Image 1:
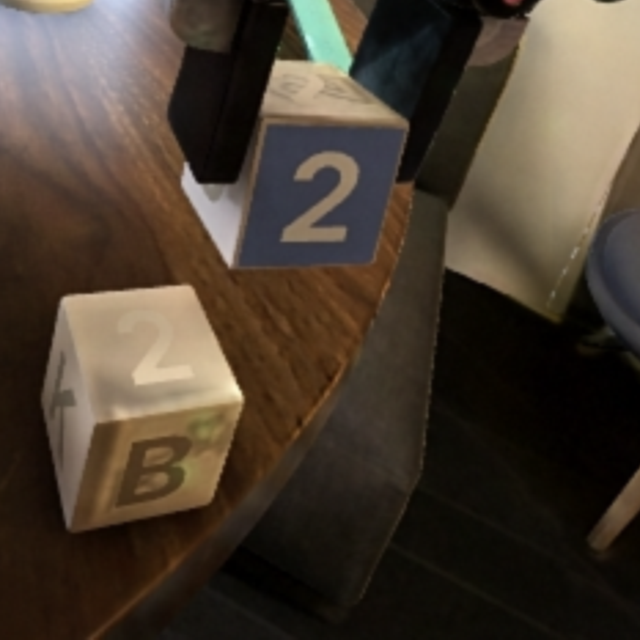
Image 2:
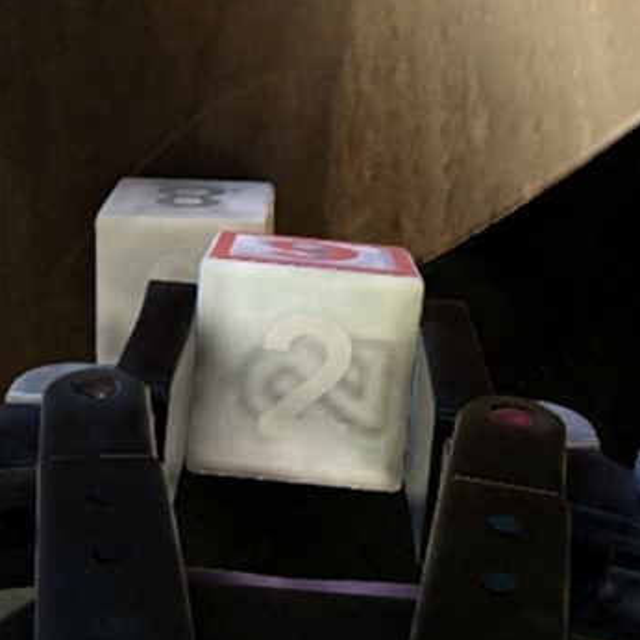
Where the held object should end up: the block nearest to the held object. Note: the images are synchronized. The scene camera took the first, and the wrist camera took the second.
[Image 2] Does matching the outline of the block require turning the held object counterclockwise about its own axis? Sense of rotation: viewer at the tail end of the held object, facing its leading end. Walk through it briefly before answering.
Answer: Across its leading end, its midline runs from [208, 324] to [399, 342]
Matched to the block, that would run from [208, 330] to [400, 336]
So it's rolled about 4° clockwise
Final answer: Yes
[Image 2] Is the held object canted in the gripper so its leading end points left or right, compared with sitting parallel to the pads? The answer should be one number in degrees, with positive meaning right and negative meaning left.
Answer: 0
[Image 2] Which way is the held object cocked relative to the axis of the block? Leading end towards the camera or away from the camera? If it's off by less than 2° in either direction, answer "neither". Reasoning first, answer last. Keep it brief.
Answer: Leading end at [303, 333]
20 mm back along its center line: [302, 361]
If it were straight, that would be at [301, 380]
The difference has a component of 18.2 px towards the camera
At about 6.72 px/mm, that's 18.2 / 6.72 = 2.7 mm
Its tail end leans asin(2.7 / 20) = 8° that way, so its leading end points away from the camera
Final answer: Away
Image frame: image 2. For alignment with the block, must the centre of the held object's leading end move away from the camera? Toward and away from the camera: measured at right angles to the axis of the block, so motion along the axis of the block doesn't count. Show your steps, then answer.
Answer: Image 2: leading end at [303, 333], block at [180, 299]
Image 1: leading end at [271, 224], block at [149, 344]
Let g be the gap along the axis, d the offset away from image 2's camera, and s the offset to the right in image 2
s ≈ 20.8 mm
In image 2 it looks -1.3 mm out along the axis: 0.32 g + 0.94 d - 0.13 s = -1.3
In image 1 it looks 27.0 mm out along the axis: 0.7 g - 0.68 d + 0.23 s = 27.0
Solving: g = 24.9 mm, d = -7.0 mm
Final answer: Yes
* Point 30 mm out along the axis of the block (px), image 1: [181, 220]
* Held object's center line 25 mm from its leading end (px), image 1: [296, 107]
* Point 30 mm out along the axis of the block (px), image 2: [159, 360]
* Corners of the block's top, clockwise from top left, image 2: [94, 214], [268, 220], [264, 383], [96, 376]
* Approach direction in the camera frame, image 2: [0.05, -0.28, 0.96]
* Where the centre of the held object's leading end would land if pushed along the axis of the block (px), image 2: [306, 285]
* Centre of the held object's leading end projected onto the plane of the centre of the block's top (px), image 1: [241, 319]
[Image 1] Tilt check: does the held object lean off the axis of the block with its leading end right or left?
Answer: Right
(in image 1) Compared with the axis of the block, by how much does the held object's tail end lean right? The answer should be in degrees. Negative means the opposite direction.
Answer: -4
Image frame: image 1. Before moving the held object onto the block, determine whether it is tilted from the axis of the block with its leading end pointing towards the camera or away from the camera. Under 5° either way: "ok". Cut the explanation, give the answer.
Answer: Towards
